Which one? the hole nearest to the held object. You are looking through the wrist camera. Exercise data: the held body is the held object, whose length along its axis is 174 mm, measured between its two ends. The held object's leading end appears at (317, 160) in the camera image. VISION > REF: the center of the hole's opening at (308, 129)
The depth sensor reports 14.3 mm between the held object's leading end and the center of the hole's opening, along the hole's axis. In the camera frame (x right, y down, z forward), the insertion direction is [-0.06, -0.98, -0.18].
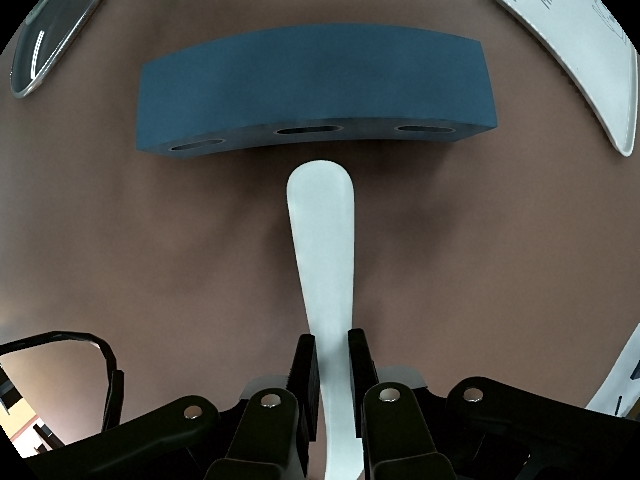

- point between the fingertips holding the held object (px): (333, 351)
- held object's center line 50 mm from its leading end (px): (327, 296)
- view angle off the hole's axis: 76°
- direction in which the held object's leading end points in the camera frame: [-0.08, -1.00, 0.00]
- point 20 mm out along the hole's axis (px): (311, 177)
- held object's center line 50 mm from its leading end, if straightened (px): (324, 290)
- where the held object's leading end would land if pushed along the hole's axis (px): (315, 123)
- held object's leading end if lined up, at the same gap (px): (310, 163)
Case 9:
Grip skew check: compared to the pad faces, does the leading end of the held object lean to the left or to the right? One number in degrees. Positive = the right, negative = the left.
+1
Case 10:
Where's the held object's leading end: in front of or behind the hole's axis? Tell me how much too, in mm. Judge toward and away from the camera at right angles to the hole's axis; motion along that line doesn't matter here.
in front, 8.7 mm
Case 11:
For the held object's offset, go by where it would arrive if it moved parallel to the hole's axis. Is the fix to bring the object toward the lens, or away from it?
Away from the lens, 8.7 mm.
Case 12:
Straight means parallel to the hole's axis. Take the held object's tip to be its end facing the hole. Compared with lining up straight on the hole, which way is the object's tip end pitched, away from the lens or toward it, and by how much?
Away from the lens, 10°
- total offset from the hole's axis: 9.1 mm
